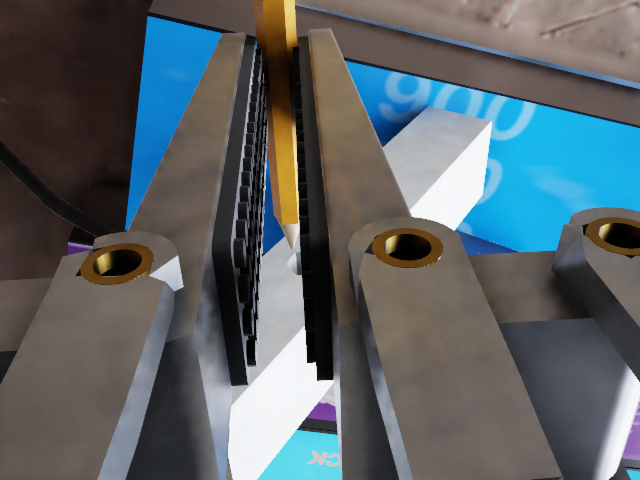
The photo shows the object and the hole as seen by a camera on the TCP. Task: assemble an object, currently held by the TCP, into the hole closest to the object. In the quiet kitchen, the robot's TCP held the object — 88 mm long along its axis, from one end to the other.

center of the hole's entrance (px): (306, 263)
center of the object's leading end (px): (292, 248)
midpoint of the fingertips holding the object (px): (280, 90)
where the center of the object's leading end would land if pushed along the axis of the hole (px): (292, 255)
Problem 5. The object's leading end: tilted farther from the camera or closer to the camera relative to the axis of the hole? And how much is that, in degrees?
8.7 degrees farther
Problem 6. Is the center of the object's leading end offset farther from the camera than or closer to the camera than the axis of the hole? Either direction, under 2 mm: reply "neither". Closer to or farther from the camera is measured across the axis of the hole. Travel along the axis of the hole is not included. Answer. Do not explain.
farther
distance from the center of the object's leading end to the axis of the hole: 4.9 mm
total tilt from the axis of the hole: 8.7 degrees
